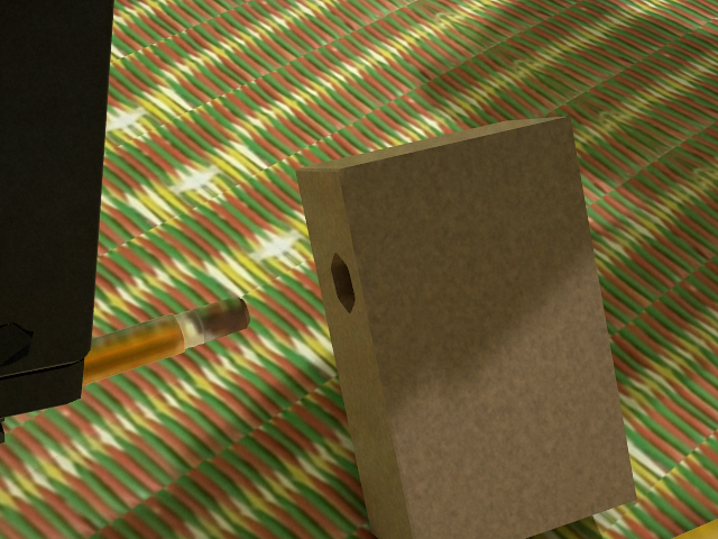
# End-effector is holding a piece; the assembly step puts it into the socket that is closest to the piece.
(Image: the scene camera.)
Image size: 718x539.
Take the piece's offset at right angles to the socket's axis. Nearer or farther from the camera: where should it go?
farther
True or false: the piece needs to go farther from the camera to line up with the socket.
True
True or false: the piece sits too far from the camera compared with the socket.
False
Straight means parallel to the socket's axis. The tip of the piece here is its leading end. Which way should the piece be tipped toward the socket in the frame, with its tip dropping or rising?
dropping
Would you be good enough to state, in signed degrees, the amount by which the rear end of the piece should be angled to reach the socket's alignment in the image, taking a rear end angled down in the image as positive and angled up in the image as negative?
-3°
